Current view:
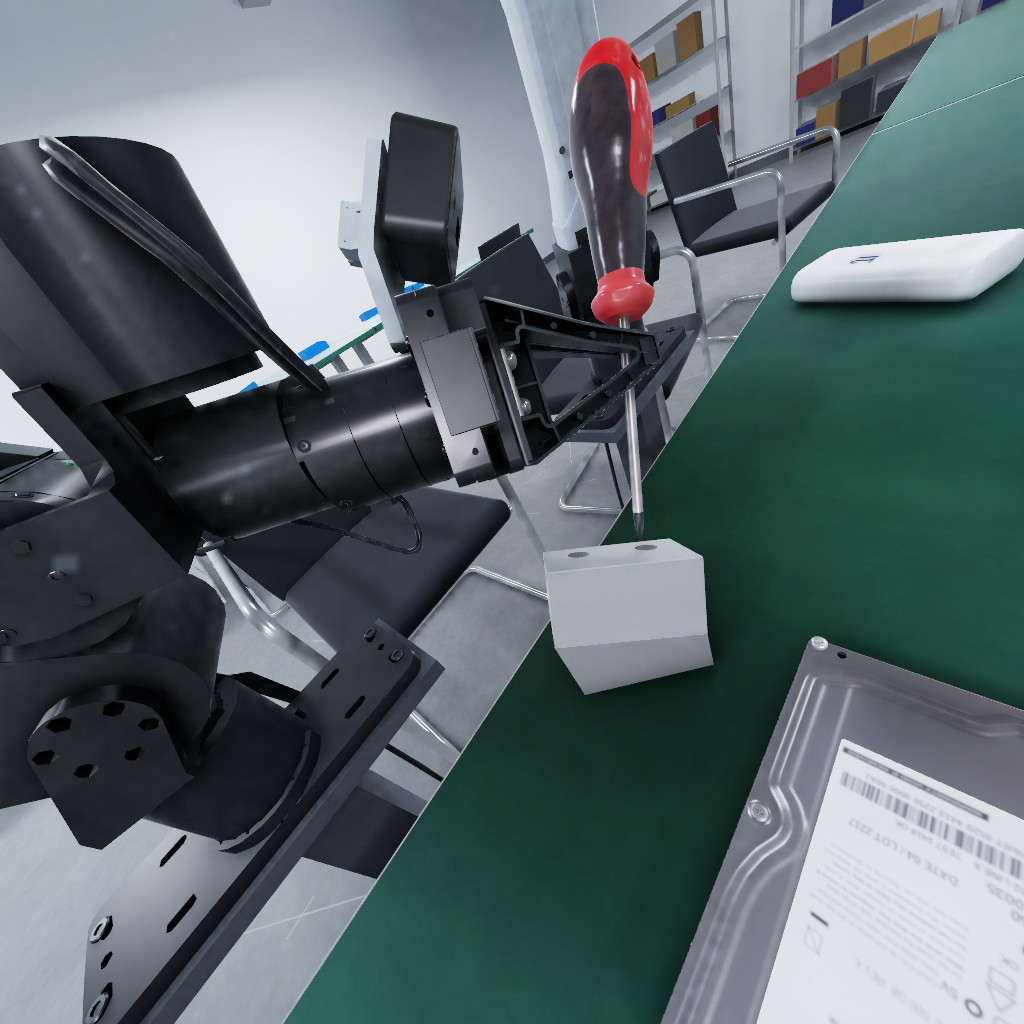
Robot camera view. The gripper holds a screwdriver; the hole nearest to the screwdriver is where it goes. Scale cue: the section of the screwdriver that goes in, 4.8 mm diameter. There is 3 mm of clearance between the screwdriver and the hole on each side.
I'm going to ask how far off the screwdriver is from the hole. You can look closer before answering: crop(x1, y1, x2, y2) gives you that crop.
crop(590, 470, 690, 570)
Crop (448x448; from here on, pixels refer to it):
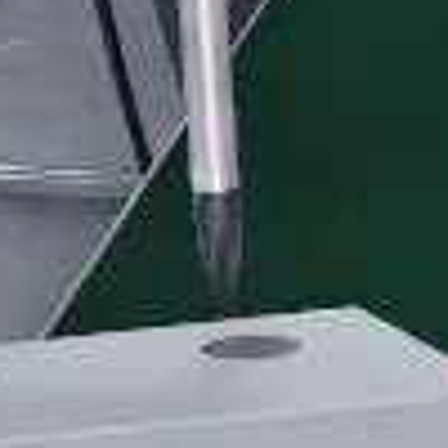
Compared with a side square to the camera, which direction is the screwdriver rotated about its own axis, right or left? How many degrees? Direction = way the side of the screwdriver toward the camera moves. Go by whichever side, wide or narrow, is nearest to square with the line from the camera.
Can't tell exactly from this view: somewhere between 17° left and 28° right. A closer look or another angle would help.
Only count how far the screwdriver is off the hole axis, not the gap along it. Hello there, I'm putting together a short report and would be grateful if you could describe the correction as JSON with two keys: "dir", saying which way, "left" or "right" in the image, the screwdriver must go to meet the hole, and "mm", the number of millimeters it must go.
{"dir": "right", "mm": 2}
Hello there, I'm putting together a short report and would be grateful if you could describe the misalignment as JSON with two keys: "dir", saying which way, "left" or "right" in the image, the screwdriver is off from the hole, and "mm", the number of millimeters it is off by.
{"dir": "left", "mm": 2}
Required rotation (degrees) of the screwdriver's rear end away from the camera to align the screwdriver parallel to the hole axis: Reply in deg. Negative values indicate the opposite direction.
-1
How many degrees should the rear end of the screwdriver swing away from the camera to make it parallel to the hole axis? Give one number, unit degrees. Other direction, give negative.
-1
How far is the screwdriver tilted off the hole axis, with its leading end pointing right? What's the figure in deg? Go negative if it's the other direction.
-1
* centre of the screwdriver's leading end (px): (225, 315)
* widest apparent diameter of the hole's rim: 103 px
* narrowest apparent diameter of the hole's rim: 24 px
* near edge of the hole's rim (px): (251, 359)
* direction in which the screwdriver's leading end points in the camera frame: [0.10, 0.99, 0.12]
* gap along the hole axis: 4 mm
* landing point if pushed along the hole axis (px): (228, 354)
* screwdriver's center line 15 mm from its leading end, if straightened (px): (214, 179)
